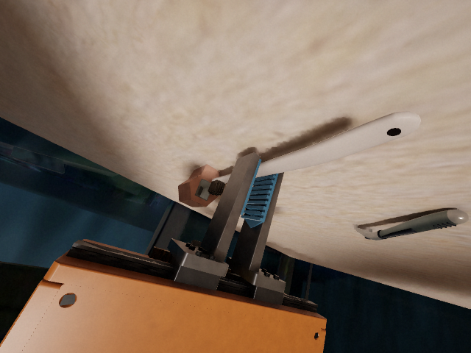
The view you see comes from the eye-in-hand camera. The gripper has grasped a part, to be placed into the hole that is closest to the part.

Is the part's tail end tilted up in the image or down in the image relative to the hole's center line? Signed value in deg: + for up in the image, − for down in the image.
1

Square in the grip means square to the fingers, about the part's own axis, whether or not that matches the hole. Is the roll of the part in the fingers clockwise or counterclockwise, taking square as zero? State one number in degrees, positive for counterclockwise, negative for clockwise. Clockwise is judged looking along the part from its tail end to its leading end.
0

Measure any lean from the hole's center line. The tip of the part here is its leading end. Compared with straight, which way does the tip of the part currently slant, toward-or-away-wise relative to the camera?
Away from the camera

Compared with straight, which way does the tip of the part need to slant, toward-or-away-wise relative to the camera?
Toward the camera
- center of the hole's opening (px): (204, 189)
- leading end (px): (212, 187)
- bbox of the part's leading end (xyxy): [208, 180, 217, 195]
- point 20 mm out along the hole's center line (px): (211, 188)
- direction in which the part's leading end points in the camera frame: [-0.51, 0.16, 0.84]
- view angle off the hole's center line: 25 deg

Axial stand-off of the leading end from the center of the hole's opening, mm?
Unclear from this far: about 17 to 40 mm. A closer look would settle it.
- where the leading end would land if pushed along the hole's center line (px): (205, 189)
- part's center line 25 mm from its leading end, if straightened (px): (224, 185)
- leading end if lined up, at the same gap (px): (211, 188)
